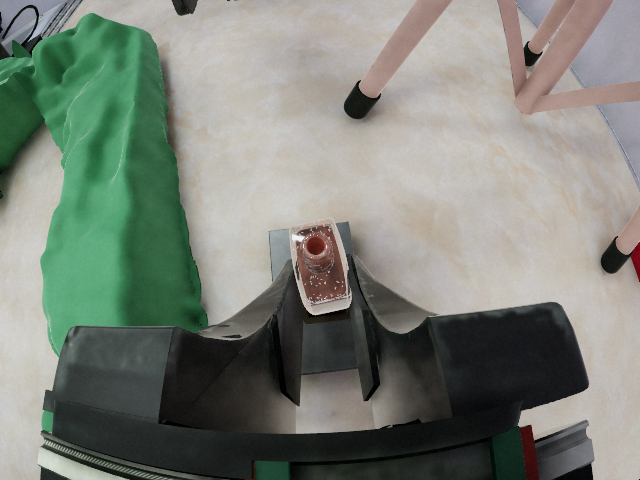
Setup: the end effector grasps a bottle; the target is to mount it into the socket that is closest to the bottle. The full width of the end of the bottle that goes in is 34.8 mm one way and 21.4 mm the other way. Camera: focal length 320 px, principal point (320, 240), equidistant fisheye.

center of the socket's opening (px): (323, 279)
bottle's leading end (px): (324, 279)
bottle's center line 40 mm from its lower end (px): (316, 250)
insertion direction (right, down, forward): [0.02, 0.34, 0.94]
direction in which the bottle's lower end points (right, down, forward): [0.08, 0.39, 0.92]
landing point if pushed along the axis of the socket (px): (324, 283)
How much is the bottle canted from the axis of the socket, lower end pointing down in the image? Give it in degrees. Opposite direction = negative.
3
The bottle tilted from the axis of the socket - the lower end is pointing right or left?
right
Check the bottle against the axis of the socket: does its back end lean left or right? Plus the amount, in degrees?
left, 3°
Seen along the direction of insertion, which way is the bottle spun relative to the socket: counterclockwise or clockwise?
It's spun counterclockwise.
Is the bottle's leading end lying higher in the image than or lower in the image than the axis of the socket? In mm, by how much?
lower, 1.9 mm
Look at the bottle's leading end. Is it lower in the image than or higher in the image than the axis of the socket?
lower
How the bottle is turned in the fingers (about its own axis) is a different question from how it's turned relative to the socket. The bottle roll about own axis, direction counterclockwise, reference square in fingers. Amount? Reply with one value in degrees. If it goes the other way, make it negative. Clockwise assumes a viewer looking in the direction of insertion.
8
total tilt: 5°
